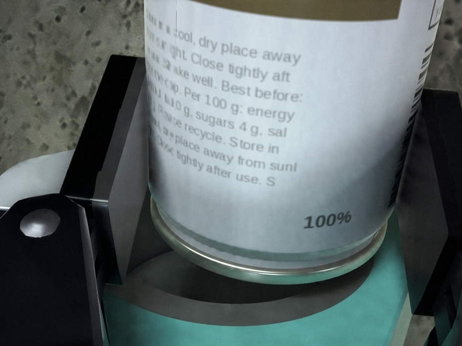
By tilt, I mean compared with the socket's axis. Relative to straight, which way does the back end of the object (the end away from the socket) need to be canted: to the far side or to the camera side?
Far side
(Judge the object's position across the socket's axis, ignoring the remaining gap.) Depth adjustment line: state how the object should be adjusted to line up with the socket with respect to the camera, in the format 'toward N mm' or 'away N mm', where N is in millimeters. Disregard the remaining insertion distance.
away 1.0 mm
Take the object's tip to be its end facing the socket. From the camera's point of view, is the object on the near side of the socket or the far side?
The near side.
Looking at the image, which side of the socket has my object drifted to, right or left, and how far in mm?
Right, 8.7 mm
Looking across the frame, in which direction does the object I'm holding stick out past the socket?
To the right.
